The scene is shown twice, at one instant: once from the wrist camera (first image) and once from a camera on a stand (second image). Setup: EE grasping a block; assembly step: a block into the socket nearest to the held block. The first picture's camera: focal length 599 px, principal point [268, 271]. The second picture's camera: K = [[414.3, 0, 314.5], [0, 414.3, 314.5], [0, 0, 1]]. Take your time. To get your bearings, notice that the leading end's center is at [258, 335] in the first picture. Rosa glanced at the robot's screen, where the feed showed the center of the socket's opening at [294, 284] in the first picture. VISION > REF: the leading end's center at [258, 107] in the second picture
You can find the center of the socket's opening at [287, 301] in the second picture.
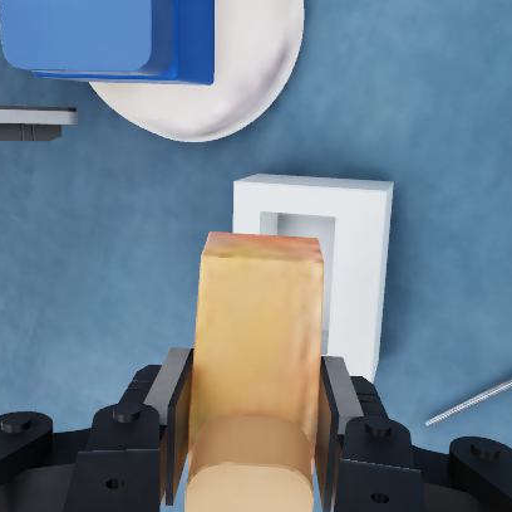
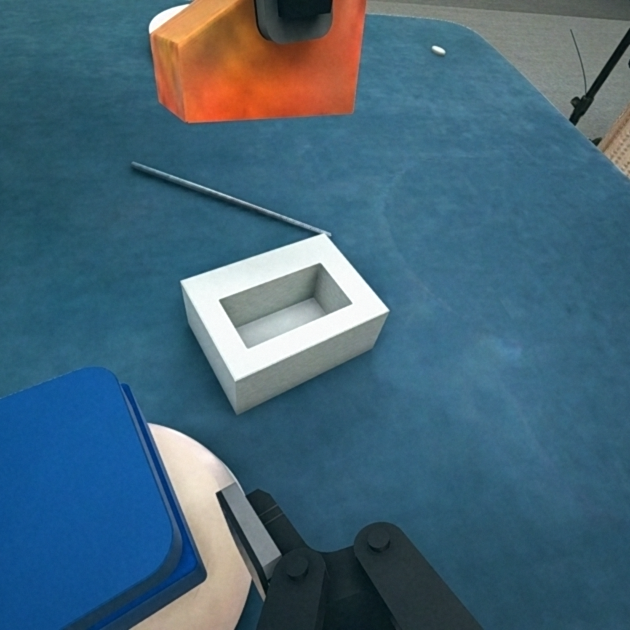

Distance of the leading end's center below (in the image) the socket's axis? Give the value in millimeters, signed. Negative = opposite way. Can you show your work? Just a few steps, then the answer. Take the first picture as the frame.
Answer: Leading end at [258, 335], socket at [294, 284]
Gap along the axis ≈ 105.5 mm
Pushed straight in, it lands at [322, 257]
Its miss has a component of 28.4 px toward the top of the picture
Scale that way ≈ 2.09 px/mm
Offset = 28.4 / 2.09 = 13.6 mm
Answer: -13.6
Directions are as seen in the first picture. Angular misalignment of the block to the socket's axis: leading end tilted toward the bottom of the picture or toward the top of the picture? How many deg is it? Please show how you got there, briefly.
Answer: Leading end at [258, 335]
50 mm back along its center line: [252, 438]
If it were straight, that would be at [193, 412]
The difference has a component of 22.5 px toward the bottom of the picture
At about 4.17 px/mm, that's 22.5 / 4.17 = 5.4 mm
Its tail end leans asin(5.4 / 50) = 6° that way, so its leading end points toward the top of the picture
Answer: up, 6°
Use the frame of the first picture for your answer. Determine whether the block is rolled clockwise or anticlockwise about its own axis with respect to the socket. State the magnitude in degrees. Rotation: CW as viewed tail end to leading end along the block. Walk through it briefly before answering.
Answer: Across its leading end, its midline runs from [206, 332] to [309, 338]
Matched to the socket, that would run from [206, 334] to [310, 336]
So it's rolled about 2° clockwise
Answer: clockwise, 2°
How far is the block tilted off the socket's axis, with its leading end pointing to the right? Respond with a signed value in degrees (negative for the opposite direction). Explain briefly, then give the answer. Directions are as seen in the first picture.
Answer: Leading end at [258, 335]
50 mm back along its center line: [252, 438]
If it were straight, that would be at [193, 412]
The difference has a component of 56.1 px to the right
At about 4.38 px/mm, that's 56.1 / 4.38 = 12.8 mm
Its tail end leans asin(12.8 / 50) = 15° that way, so its leading end points to the left
Answer: -15
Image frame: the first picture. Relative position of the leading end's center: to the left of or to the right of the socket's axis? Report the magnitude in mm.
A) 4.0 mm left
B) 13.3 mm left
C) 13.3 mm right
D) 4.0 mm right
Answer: C
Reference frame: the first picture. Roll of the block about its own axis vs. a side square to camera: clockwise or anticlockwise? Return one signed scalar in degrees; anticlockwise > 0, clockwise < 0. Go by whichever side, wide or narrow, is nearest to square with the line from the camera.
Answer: 0
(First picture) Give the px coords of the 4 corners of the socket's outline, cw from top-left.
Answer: [260, 211], [336, 216], [327, 355], [256, 345]
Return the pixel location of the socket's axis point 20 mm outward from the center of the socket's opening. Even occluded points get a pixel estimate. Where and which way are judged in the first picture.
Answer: [284, 296]
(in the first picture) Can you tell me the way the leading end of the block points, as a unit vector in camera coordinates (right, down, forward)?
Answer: [0.01, -0.35, 0.94]
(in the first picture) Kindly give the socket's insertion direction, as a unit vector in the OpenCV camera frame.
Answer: [0.26, -0.24, 0.93]
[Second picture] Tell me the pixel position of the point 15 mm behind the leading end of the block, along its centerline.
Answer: [258, 58]
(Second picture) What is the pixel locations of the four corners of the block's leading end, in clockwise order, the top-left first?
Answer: [158, 101], [311, 96], [354, 113], [185, 122]
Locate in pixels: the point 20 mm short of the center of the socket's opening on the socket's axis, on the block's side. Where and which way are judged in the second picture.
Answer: [290, 278]
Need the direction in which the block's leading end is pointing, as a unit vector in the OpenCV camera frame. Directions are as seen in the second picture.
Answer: [-0.07, 0.79, 0.61]
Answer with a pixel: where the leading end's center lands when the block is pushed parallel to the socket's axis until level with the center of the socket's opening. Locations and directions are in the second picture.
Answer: [254, 294]
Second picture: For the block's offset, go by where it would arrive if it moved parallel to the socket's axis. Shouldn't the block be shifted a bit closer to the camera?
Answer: Yes
